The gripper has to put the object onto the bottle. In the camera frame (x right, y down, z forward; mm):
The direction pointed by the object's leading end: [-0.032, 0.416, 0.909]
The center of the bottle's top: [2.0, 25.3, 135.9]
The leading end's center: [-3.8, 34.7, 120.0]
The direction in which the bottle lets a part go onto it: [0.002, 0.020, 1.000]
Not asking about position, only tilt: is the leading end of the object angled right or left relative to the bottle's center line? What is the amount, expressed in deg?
Left, 2°
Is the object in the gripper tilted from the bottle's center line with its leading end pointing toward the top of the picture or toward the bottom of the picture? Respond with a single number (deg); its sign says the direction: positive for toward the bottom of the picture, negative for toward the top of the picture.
23
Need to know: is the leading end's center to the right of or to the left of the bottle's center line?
Left
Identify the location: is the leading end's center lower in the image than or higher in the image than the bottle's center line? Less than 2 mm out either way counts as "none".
Lower
